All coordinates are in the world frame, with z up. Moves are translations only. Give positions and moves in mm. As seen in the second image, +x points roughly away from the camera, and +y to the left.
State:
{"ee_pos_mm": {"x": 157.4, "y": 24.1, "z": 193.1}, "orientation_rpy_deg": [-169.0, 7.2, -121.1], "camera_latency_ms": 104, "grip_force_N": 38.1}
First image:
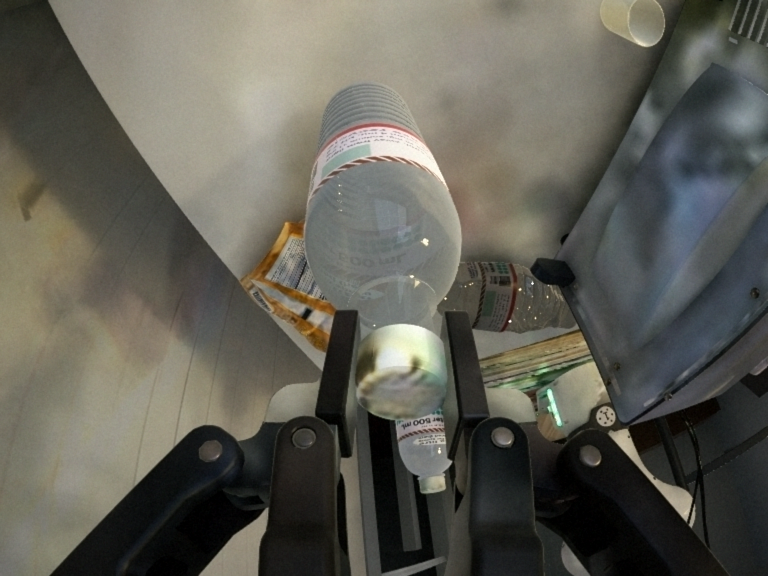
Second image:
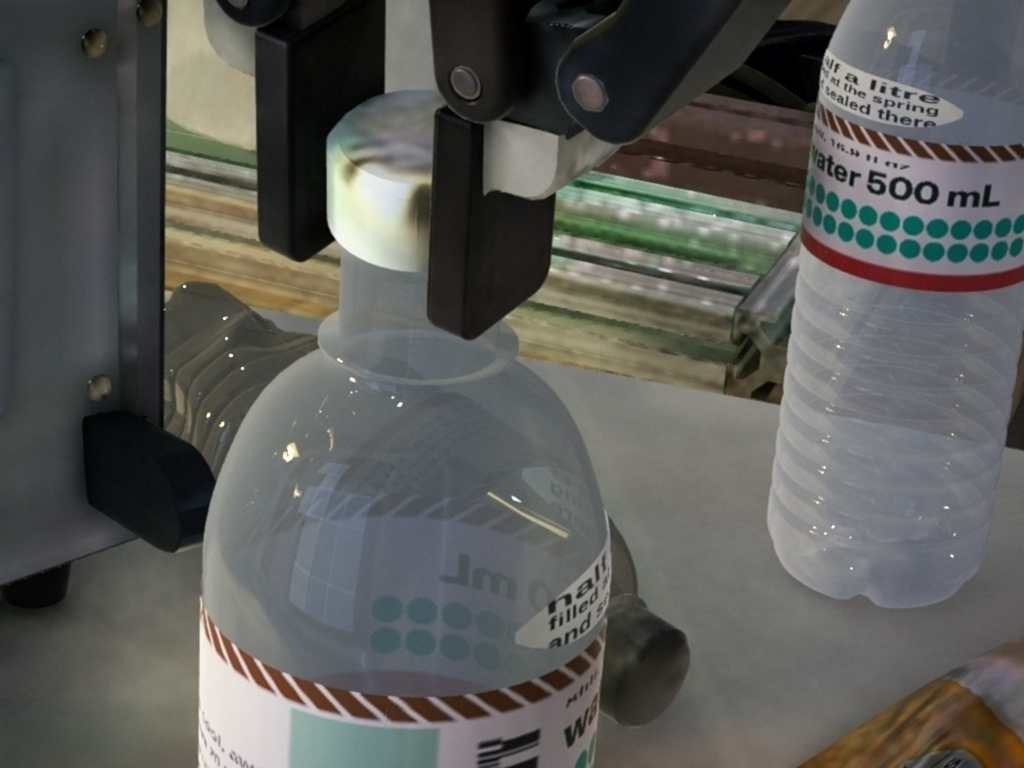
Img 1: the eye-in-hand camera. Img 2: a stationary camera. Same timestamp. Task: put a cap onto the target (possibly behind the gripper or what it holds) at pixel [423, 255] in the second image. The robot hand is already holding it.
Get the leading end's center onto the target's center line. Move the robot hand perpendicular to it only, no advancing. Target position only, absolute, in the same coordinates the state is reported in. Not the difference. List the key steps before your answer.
Now at {"x": 157.4, "y": 24.1, "z": 193.1}
Move by {"x": -0.2, "y": -0.7, "z": 0.0}
x: 157.4 - 0.2 = 157.2
y: 24.1 - 0.7 = 23.4
z: 193.1 + 0.0 = 193.1
Answer: {"x": 157.2, "y": 23.4, "z": 193.1}
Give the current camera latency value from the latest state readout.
104 ms
